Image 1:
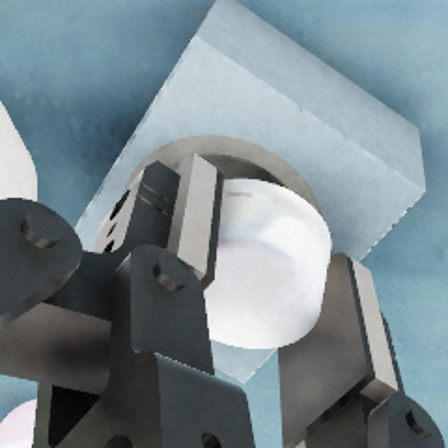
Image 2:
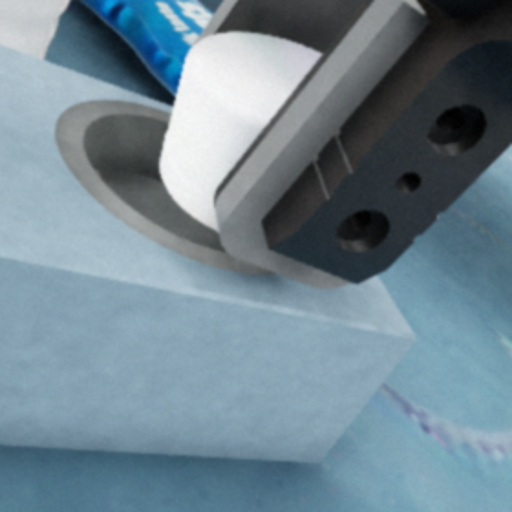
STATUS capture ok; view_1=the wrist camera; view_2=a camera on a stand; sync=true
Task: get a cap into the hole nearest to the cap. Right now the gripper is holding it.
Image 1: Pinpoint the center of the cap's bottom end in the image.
(257, 231)

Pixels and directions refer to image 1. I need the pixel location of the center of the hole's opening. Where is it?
(222, 229)

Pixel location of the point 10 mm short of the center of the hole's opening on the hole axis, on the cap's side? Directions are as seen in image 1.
(213, 255)

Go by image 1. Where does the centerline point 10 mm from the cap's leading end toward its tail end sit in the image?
(248, 267)

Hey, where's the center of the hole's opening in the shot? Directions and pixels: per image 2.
(192, 179)

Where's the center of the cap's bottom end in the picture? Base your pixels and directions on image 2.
(253, 186)

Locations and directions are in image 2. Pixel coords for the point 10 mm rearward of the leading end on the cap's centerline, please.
(274, 133)

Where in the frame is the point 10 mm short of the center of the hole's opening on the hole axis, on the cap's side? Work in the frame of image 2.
(222, 127)

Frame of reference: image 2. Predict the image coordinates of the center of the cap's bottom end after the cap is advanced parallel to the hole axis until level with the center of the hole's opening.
(239, 210)

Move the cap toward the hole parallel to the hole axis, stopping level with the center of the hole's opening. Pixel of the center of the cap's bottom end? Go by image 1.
(260, 219)

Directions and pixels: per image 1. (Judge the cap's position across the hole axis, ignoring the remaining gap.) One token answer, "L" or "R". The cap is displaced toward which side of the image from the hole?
R

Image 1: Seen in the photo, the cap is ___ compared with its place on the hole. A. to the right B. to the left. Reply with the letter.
A

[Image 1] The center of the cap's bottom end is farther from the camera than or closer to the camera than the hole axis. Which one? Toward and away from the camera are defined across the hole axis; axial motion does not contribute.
closer

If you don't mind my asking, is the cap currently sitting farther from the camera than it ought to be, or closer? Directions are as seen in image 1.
closer

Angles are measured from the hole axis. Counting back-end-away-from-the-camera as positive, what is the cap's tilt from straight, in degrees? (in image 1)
12 degrees

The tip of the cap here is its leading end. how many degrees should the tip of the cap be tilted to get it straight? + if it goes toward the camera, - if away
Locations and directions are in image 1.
-12°
